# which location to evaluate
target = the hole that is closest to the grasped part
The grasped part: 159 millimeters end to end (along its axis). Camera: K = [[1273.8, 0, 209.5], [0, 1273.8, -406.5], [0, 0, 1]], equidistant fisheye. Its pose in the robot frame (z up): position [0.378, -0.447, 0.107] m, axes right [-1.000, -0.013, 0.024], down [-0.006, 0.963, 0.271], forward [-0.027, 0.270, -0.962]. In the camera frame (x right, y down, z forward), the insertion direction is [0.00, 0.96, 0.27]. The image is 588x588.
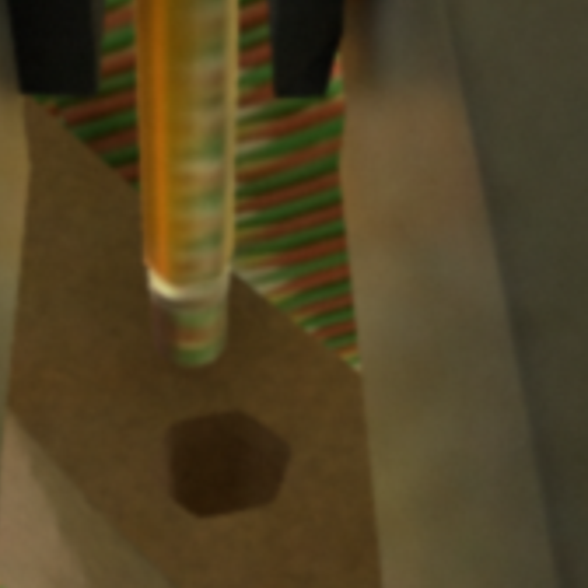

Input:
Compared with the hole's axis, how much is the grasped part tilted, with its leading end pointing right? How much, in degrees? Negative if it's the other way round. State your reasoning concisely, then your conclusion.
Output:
Leading end at (189, 345)
30 mm back along its center line: (187, 129)
If it were straight, that would be at (184, 112)
The difference has a component of 3.1 px right
At about 12.32 px/mm, that's 3.1 / 12.32 = 0.3 mm
Its rear end leans asin(0.3 / 30) = 1° that way, so its leading end points left
=> -1
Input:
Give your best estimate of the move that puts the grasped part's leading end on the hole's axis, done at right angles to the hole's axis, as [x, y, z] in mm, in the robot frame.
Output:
[-2.6, 0.0, 10.1]
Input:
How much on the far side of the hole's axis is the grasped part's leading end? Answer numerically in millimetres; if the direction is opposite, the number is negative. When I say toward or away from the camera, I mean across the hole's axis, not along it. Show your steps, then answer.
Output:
Leading end at (189, 345), hole at (220, 462)
Gap along the axis ≈ 6.2 mm
Pushed straight in, it lands at (190, 384)
Its miss has a component of 78.8 px away from the camera
Scale that way ≈ 7.83 px/mm
Offset = 78.8 / 7.83 = 10.1 mm
=> 10.1
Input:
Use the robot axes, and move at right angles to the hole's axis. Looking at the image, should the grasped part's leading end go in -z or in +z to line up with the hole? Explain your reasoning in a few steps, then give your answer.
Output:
Move right ≈ 2.7 mm, along [-1.00, -0.02, 0.01]
Move away from the camera ≈ -10.1 mm, along [-0.01, 0.00, -1.00]
z: 2.7 × 0.01 + -10.1 × -1.0 = 10.1 mm
=> +z
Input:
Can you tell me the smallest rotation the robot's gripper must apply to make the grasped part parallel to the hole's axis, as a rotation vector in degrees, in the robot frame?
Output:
[4, 0, 0]
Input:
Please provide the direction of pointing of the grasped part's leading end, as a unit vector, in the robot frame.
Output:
[-0.01, 1.00, -0.07]
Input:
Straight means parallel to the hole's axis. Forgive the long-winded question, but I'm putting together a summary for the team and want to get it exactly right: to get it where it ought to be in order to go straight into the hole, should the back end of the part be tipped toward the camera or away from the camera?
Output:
Away
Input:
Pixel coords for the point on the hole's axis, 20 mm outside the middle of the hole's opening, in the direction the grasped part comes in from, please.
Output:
(220, 330)
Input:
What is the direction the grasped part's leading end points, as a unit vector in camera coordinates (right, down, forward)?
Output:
[0.00, 0.94, 0.34]
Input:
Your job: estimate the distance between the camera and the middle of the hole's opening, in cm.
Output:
12.7 cm
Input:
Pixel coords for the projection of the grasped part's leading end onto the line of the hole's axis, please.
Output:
(220, 425)
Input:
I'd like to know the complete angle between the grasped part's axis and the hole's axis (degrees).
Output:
4°
